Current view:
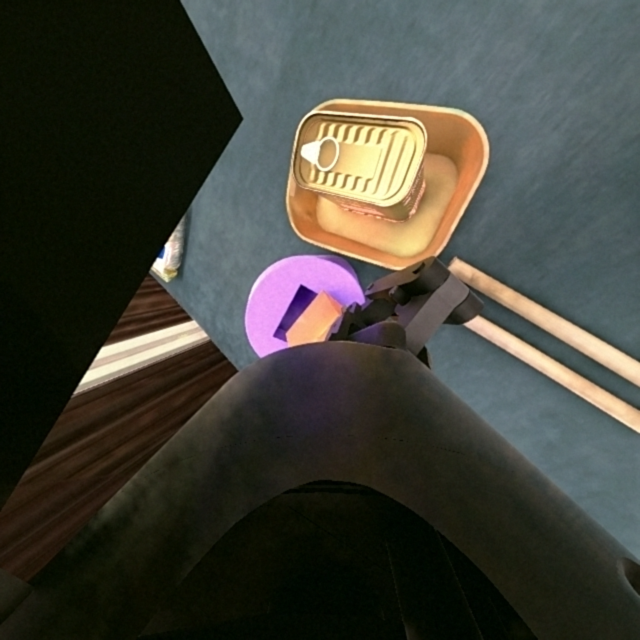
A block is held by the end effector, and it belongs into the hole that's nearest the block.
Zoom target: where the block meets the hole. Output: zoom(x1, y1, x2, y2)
zoom(250, 230, 410, 390)
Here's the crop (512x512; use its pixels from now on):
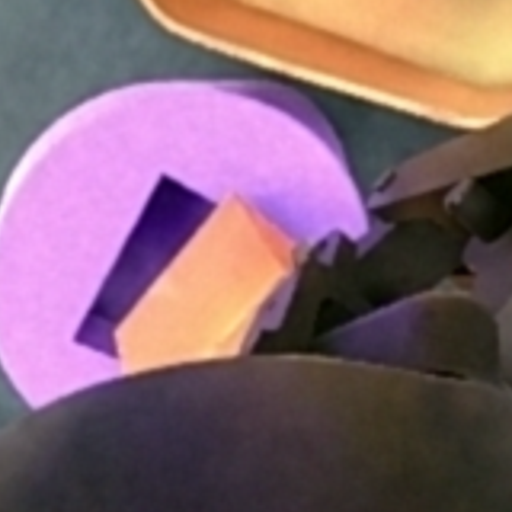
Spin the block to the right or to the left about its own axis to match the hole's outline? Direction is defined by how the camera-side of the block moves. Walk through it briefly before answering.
Across its leading end, its midline runs from (178, 370) to (293, 239)
Matched to the hole, that would run from (189, 376) to (282, 232)
So it's rolled about 9° to the right
Answer: left
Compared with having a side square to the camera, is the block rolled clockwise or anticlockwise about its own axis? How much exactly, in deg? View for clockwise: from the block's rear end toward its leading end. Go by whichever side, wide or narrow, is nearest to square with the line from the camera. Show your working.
Across its leading end, its midline runs from (178, 370) to (293, 239)
Square to the camera, that would run from (157, 351) to (311, 262)
So it's rolled about 22° anticlockwise
Answer: anticlockwise, 22°
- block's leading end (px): (234, 307)
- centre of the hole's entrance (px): (193, 295)
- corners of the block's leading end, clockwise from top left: (231, 190), (347, 284), (236, 405), (113, 331)
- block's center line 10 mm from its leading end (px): (243, 323)
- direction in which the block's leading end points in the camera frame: [-0.25, -0.43, 0.87]
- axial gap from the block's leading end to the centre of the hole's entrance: 7.1 mm
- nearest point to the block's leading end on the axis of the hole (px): (198, 304)
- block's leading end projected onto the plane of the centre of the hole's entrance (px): (228, 298)
